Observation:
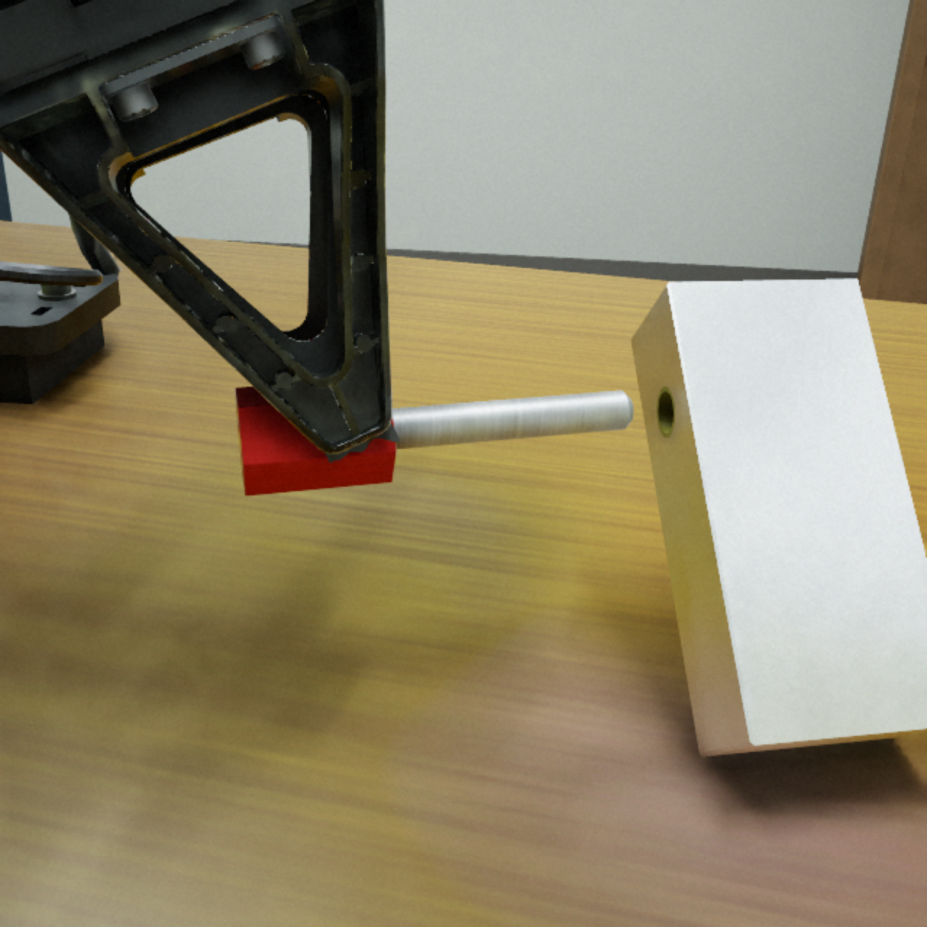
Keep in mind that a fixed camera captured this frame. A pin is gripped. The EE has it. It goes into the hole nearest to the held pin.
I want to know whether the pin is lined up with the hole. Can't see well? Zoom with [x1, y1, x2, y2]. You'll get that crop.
[490, 320, 700, 530]
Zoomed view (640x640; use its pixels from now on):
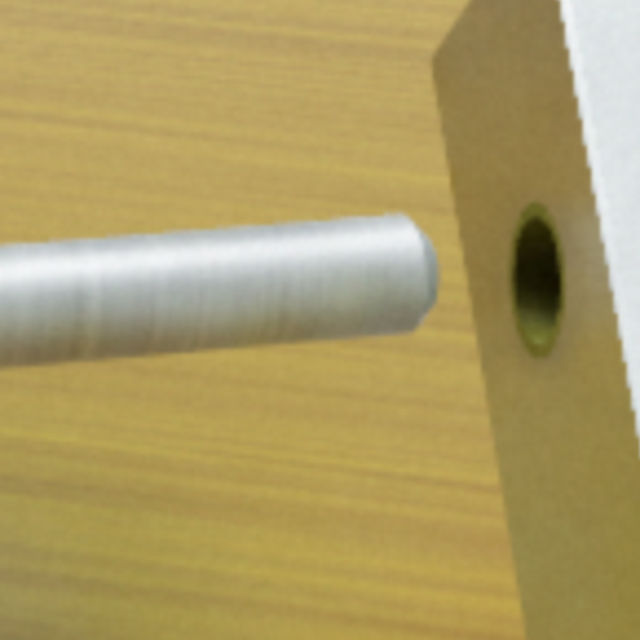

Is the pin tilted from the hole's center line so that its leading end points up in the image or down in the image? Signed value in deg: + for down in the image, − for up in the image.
-2.4

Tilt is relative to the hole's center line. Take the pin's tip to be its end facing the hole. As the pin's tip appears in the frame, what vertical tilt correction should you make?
Tip tilted down

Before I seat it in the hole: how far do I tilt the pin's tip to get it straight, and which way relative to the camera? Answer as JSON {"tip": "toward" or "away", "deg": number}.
{"tip": "toward", "deg": 3.2}

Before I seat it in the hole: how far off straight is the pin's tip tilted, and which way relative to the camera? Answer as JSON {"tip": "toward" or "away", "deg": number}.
{"tip": "away", "deg": 3.2}

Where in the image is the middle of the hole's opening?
(536,280)

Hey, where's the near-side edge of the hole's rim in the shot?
(560,279)

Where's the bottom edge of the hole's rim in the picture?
(538,344)

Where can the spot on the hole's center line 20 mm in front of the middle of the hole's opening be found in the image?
(249,291)

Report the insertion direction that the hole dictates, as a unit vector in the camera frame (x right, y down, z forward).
[0.98, -0.05, 0.17]

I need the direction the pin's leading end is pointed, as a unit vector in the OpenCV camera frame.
[0.97, -0.09, 0.22]

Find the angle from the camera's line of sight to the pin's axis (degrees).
68.1

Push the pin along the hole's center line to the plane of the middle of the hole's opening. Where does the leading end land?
(536,268)
